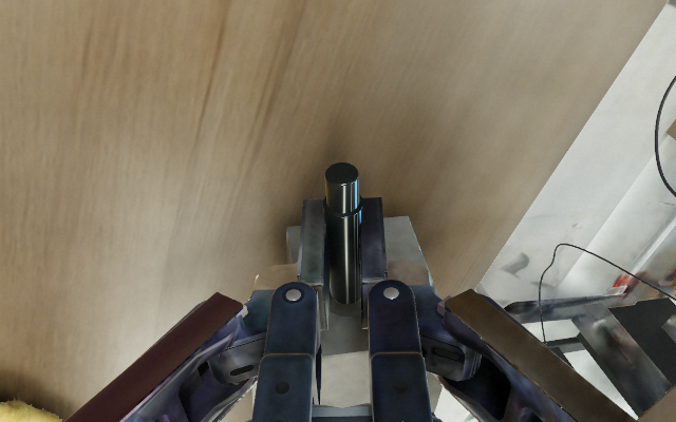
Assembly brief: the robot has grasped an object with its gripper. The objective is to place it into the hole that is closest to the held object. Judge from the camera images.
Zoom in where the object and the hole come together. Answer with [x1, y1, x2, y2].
[240, 190, 420, 370]
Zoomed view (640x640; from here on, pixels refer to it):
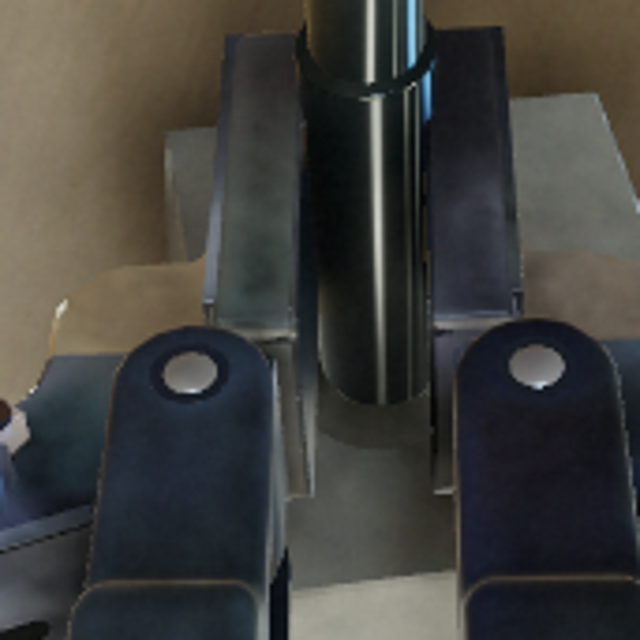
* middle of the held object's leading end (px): [381, 356]
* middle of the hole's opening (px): [376, 382]
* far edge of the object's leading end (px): [384, 307]
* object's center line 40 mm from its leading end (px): [368, 81]
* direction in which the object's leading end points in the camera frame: [0.04, 0.68, 0.73]
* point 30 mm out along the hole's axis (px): [392, 170]
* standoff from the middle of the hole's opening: 3.4 mm
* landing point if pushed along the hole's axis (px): [379, 379]

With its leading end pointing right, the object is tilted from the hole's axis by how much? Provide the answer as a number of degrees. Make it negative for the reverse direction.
4

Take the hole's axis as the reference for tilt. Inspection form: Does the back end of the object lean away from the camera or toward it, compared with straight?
The back end leans 5° toward the camera.

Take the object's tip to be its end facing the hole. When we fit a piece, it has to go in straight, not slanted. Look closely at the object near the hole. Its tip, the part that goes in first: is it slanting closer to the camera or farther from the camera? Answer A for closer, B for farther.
B
